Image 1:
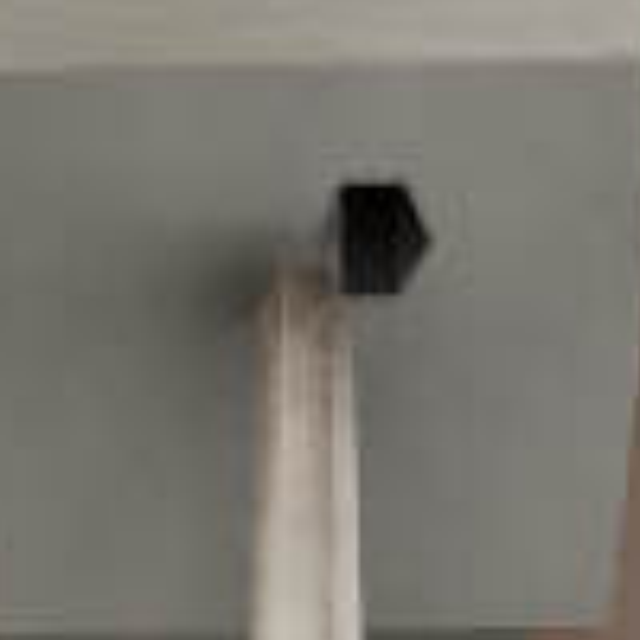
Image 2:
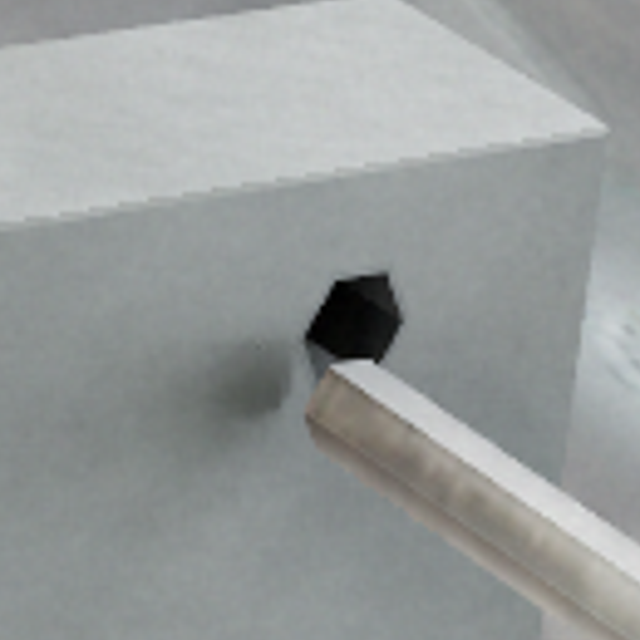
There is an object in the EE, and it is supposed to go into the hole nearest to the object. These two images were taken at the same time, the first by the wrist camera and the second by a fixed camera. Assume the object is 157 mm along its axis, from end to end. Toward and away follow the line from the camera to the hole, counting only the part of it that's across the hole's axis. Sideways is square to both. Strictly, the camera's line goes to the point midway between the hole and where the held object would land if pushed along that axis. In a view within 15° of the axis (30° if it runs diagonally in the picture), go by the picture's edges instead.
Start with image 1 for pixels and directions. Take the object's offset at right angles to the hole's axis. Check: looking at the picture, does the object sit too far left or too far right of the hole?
Too far left

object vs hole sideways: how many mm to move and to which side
4.1 mm, right

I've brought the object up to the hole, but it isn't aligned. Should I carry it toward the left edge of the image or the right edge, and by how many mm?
The right edge, 4.1 mm

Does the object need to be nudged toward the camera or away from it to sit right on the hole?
Toward it

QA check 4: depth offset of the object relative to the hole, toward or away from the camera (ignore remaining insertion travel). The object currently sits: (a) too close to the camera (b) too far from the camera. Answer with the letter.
b

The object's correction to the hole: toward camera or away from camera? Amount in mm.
Toward camera, 1.9 mm.

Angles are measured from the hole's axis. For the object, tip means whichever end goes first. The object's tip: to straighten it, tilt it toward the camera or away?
Away, by 2°.

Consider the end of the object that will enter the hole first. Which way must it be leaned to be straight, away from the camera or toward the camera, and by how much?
Away from the camera, 2°

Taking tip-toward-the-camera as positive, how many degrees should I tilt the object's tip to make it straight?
-2 degrees
